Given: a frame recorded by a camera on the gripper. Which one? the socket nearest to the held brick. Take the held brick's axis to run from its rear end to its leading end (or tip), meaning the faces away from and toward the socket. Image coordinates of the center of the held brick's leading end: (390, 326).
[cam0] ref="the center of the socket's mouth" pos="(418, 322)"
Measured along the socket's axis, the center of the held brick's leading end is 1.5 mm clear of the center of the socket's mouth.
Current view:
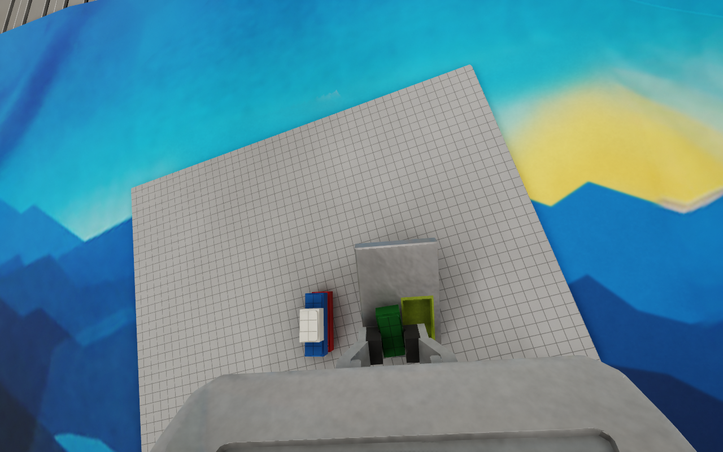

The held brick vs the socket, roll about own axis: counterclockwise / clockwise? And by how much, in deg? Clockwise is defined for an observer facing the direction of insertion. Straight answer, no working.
6° counterclockwise

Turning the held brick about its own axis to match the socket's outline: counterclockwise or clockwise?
Clockwise

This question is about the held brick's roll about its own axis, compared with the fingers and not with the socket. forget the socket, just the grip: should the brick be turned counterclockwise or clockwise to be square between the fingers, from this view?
clockwise

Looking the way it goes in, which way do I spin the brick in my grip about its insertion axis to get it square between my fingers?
Clockwise

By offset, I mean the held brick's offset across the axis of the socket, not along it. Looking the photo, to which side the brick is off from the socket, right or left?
Left

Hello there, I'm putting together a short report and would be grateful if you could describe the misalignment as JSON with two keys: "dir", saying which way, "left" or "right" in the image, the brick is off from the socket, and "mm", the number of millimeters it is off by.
{"dir": "left", "mm": 19}

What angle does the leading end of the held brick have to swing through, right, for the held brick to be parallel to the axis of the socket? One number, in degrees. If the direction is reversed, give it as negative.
0

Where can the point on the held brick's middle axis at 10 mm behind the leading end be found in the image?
(391, 335)

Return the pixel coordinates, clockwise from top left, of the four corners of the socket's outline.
(402, 300), (431, 298), (433, 344), (405, 346)

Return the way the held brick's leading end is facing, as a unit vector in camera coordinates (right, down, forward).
[0.04, -0.22, 0.97]

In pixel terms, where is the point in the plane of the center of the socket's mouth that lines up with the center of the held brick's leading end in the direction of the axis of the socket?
(390, 325)
